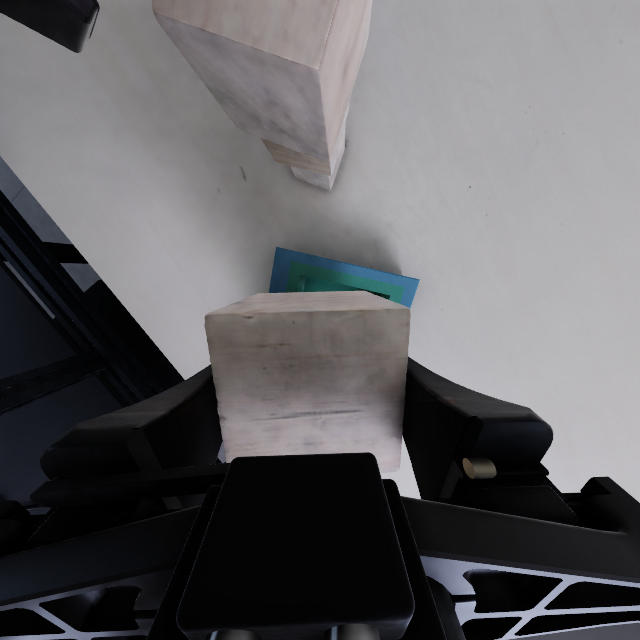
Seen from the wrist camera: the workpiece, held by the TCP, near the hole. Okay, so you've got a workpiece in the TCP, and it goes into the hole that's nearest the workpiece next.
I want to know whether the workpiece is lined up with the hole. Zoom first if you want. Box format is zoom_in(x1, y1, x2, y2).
zoom_in(230, 210, 450, 430)
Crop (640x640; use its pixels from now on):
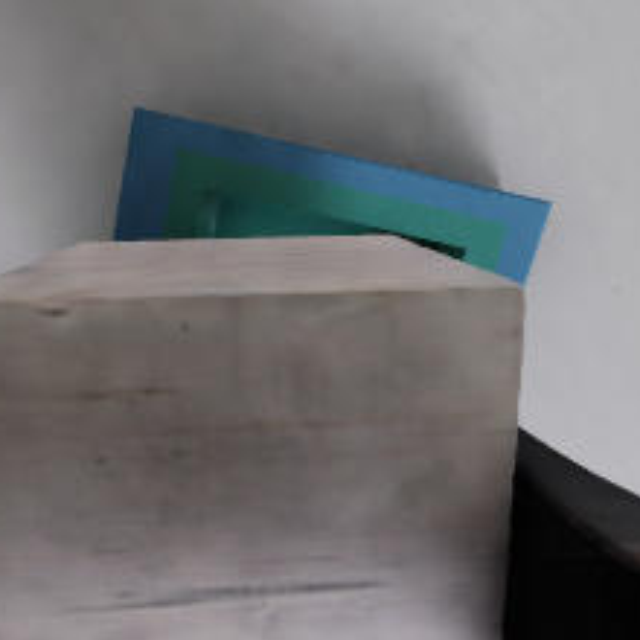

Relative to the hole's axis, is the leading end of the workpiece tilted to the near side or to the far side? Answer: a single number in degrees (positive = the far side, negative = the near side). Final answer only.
1.9

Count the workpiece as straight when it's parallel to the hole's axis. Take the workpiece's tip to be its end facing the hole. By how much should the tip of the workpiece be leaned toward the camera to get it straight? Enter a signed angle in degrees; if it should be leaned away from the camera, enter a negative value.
1.9°

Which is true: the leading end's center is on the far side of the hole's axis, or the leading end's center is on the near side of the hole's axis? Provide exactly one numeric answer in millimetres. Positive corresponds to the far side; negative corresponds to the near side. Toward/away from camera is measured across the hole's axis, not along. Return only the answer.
6.7

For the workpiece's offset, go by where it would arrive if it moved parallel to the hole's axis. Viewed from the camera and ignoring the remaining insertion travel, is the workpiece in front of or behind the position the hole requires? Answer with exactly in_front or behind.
behind

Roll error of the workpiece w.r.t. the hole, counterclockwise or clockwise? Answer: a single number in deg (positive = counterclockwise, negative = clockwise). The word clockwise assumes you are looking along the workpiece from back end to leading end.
14.1
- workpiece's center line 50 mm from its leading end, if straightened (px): [209, 467]
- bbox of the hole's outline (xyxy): [157, 187, 466, 483]

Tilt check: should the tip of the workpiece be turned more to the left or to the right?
right
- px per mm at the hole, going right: 3.1
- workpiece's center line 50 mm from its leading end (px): [240, 466]
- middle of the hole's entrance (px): [303, 341]
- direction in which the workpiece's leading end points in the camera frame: [-0.02, -0.22, 0.97]
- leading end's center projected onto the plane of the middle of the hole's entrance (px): [255, 349]
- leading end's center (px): [242, 382]
